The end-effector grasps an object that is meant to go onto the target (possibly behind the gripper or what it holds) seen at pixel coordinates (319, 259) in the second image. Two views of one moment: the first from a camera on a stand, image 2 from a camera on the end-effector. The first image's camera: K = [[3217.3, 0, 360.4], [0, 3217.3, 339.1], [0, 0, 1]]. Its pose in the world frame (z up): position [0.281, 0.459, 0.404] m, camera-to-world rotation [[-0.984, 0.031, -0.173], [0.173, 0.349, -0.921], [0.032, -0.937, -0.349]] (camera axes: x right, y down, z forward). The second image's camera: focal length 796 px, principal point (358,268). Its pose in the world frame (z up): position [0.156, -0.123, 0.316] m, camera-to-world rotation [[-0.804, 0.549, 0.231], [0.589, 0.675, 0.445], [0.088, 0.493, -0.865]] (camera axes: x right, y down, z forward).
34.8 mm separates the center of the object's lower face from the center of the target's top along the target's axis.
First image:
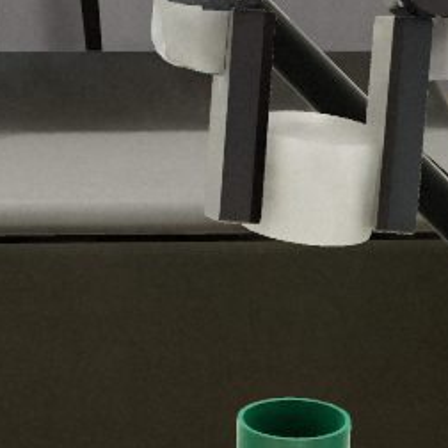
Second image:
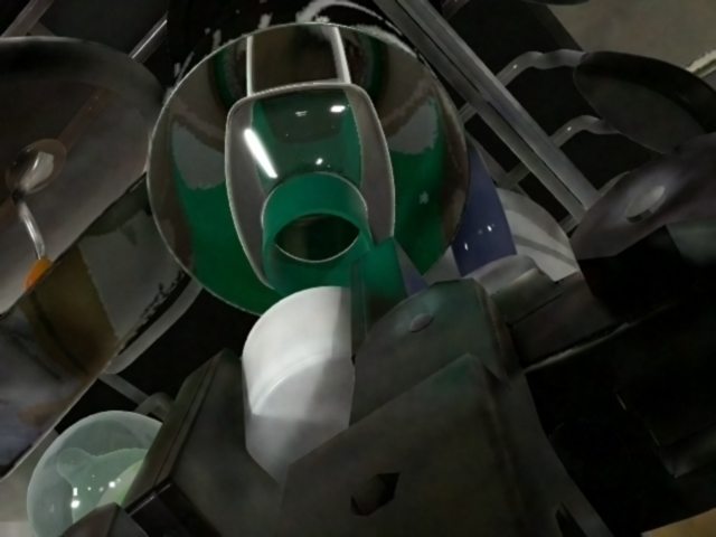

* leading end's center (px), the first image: (304,227)
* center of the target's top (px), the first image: (294,418)
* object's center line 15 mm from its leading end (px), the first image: (315,144)
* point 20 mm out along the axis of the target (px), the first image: (296,312)
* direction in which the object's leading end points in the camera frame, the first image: [-0.14, 0.95, 0.28]
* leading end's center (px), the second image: (326,361)
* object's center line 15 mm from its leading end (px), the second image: (340,423)
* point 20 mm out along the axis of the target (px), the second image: (325,321)
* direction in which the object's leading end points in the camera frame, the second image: [-0.15, -0.40, 0.91]
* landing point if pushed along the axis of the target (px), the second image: (315,244)
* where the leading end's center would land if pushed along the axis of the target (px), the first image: (299,412)

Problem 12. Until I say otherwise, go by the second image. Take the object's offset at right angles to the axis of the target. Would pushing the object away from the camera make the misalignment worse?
No

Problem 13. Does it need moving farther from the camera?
Yes.

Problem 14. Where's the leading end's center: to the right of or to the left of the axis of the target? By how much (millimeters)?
left, 0.4 mm

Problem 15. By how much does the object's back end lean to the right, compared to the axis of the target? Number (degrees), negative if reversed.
+4

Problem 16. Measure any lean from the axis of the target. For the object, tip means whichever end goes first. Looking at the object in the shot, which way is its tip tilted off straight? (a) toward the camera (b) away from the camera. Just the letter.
b
